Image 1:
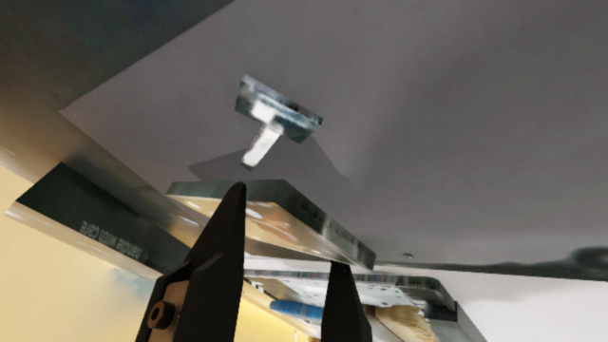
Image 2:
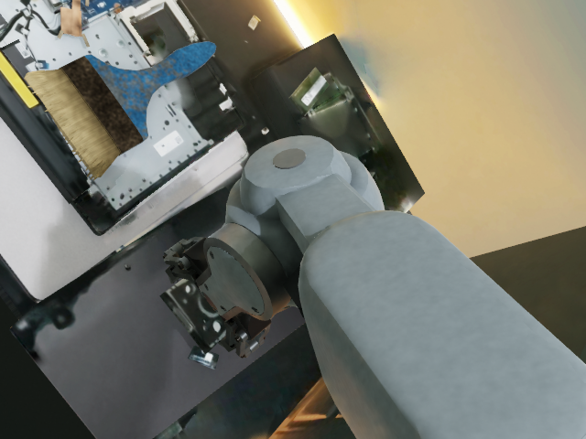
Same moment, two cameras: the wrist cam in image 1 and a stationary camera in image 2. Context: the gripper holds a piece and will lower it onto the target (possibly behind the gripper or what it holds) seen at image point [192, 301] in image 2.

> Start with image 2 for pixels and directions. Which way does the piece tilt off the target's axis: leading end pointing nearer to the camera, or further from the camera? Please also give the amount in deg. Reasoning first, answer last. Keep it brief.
Leading end at [211, 301]
10 mm back along its center line: [216, 297]
If it were straight, that would be at [216, 299]
The difference has a component of 1.1 px further from the camera
At about 0.87 px/mm, that's 1.1 / 0.87 = 1.3 mm
Its tail end leans asin(1.3 / 10) = 7° that way, so its leading end points nearer to the camera
Answer: nearer, 7°

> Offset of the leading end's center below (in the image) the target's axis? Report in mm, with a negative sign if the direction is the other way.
6.1

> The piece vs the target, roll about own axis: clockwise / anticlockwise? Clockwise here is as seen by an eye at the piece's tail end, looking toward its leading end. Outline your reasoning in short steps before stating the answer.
Across its leading end, its midline runs from [190, 273] to [233, 328]
Matched to the target, that would run from [192, 272] to [231, 330]
So it's rolled about 4° anticlockwise
Answer: anticlockwise

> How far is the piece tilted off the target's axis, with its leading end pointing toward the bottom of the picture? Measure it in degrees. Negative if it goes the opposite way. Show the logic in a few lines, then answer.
Leading end at [211, 301]
10 mm back along its center line: [216, 297]
If it were straight, that would be at [216, 299]
The difference has a component of 1.9 px toward the top of the picture
At about 1.0 px/mm, that's 1.9 / 1.0 = 1.9 mm
Its tail end leans asin(1.9 / 10) = 11° that way, so its leading end points toward the bottom of the picture
Answer: 11

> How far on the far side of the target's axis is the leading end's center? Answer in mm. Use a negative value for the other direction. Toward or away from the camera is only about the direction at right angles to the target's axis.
12.4
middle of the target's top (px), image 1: [299, 195]
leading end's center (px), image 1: [264, 213]
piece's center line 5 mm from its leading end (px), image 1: [260, 222]
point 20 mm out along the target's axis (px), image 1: [287, 228]
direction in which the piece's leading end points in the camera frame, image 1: [0.34, -0.85, 0.40]
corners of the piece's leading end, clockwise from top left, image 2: [159, 296], [218, 253], [259, 305], [204, 353]
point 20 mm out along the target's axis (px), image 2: [201, 298]
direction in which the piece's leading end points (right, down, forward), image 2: [-0.57, 0.46, 0.68]
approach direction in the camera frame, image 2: [-0.56, 0.26, 0.79]
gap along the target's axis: 16.7 mm
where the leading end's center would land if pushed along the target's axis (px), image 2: [204, 303]
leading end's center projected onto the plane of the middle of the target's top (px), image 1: [275, 187]
